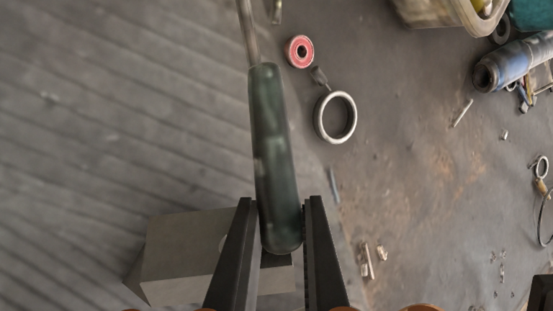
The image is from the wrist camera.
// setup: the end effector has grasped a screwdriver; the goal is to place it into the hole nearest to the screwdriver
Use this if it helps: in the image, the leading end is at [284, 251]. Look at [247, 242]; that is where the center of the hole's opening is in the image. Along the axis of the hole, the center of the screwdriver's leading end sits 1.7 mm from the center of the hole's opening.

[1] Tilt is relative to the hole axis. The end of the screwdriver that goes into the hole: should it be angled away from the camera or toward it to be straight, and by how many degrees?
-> Away from the camera, 20°

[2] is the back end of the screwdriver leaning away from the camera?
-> yes

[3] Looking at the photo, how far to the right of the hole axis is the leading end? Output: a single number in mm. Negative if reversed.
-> 14.0

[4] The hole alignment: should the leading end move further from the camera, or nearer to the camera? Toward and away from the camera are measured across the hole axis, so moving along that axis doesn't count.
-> further

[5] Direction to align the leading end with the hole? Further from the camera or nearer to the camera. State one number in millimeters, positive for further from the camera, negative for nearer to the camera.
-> 8.4
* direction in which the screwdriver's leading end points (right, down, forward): [0.12, 0.91, 0.40]
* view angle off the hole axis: 37°
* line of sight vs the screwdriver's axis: 55°
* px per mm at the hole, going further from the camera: 2.0
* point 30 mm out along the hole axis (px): [236, 193]
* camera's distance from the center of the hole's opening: 19.9 cm
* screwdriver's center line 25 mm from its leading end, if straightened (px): [279, 210]
